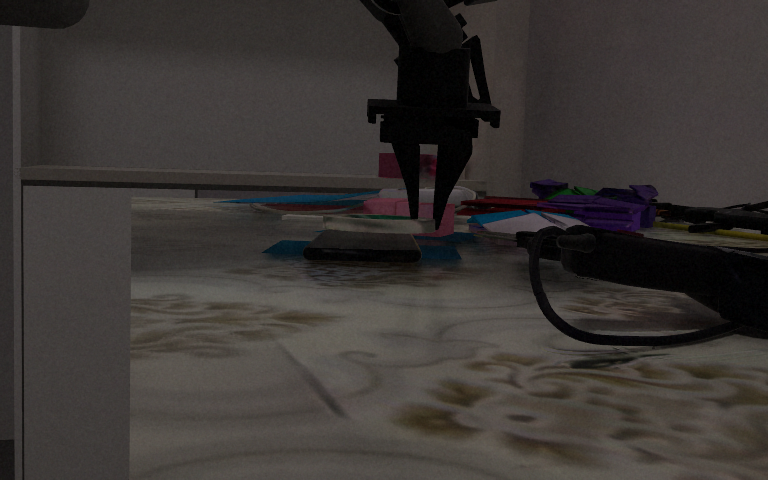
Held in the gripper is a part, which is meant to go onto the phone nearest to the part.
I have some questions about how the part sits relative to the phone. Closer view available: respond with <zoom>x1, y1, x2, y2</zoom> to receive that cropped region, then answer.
<zoom>240, 90, 480, 330</zoom>
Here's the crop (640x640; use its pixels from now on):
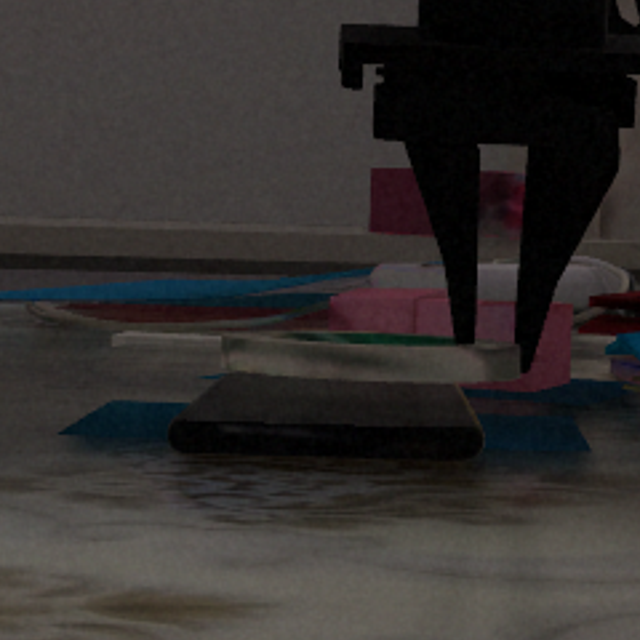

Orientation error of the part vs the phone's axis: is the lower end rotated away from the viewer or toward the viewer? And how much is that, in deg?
1° toward

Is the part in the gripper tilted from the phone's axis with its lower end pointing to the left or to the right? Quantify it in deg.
0°

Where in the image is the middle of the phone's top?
(332, 395)

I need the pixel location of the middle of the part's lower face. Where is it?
(370, 370)

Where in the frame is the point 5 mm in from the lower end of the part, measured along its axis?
(371, 354)

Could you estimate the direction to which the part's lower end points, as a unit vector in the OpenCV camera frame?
[-0.04, 1.00, 0.08]

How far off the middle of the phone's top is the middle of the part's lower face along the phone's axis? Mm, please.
6.2 mm

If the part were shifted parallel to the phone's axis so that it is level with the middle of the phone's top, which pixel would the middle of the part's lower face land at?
(369, 390)
